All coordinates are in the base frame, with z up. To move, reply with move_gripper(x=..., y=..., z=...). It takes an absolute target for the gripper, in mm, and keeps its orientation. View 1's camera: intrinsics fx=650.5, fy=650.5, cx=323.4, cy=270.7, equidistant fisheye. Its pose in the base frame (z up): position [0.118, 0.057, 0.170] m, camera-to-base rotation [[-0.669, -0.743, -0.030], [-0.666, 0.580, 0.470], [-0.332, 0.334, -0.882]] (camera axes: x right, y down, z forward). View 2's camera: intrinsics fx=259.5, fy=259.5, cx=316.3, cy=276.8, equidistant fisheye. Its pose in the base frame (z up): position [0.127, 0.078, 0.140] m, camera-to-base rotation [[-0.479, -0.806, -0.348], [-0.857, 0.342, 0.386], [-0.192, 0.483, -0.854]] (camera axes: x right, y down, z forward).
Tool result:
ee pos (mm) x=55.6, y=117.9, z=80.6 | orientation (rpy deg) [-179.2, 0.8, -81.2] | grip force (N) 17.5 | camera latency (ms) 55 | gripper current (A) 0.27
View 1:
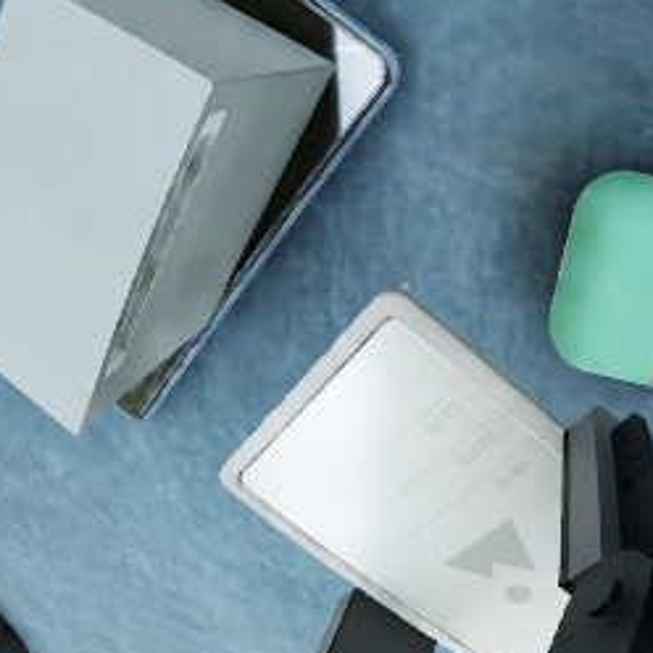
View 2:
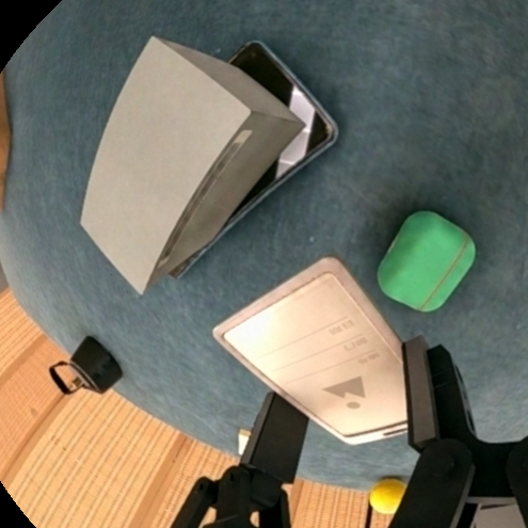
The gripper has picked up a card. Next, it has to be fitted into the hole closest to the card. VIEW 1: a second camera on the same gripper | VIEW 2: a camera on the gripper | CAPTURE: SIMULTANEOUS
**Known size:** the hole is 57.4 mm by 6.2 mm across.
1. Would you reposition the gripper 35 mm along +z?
move_gripper(x=55.6, y=117.9, z=115.6)
